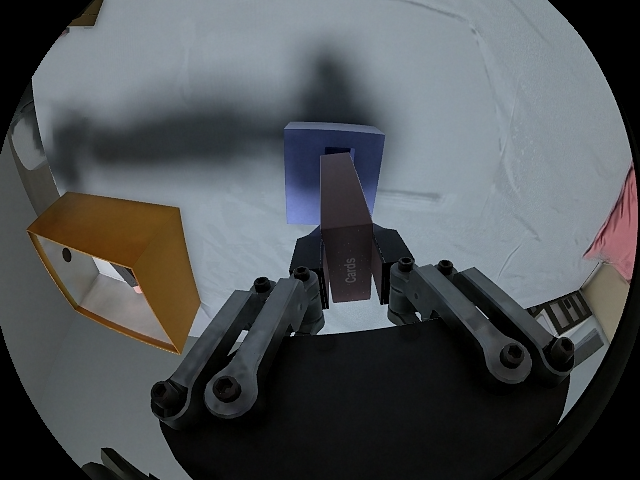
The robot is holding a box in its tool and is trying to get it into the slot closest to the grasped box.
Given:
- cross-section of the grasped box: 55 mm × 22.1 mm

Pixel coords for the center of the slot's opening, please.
(337, 178)
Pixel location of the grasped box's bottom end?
(338, 185)
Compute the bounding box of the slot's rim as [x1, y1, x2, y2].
[322, 146, 354, 207]
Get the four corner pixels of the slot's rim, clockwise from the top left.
(324, 146), (354, 148), (348, 207), (322, 206)
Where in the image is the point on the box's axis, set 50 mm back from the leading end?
(343, 223)
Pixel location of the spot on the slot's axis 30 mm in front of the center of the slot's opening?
(340, 193)
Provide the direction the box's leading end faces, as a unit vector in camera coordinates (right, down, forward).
[0.00, -0.65, 0.76]
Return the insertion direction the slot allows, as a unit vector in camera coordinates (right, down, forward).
[0.00, -0.61, 0.79]
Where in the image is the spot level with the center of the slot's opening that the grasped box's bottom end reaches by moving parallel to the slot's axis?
(336, 174)
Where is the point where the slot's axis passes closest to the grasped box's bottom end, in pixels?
(339, 190)
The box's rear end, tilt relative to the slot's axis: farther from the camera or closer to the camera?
farther
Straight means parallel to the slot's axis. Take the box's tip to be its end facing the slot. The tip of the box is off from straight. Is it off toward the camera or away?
toward
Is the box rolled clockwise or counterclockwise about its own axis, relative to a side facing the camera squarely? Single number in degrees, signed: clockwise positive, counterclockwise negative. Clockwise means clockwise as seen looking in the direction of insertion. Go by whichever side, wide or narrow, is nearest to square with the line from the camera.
2.3
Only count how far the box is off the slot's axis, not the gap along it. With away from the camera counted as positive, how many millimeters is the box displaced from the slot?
-5 mm
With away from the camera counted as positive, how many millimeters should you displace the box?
5 mm
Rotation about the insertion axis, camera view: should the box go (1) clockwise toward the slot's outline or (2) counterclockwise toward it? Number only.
1
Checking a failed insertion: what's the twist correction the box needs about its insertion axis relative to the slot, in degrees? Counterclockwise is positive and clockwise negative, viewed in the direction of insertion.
-10.0°
